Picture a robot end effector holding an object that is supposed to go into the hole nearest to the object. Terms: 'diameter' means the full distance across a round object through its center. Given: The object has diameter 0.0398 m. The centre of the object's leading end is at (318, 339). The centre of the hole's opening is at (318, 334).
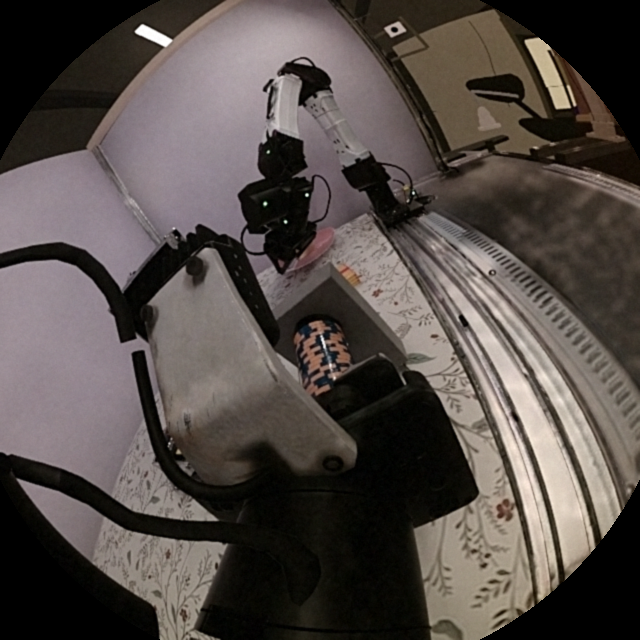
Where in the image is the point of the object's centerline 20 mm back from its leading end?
(324, 358)
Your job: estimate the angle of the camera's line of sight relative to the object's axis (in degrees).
47
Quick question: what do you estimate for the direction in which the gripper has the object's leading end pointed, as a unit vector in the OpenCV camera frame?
[-0.22, -0.64, 0.73]
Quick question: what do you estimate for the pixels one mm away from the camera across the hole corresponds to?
1.0
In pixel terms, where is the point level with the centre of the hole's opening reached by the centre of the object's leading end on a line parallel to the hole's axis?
(318, 334)
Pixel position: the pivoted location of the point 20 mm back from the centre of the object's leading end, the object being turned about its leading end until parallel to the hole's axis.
(317, 356)
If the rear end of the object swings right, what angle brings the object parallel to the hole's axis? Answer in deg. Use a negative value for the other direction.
-14
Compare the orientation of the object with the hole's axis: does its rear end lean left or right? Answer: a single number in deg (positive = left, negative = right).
-14
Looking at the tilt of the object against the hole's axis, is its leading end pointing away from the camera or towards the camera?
towards
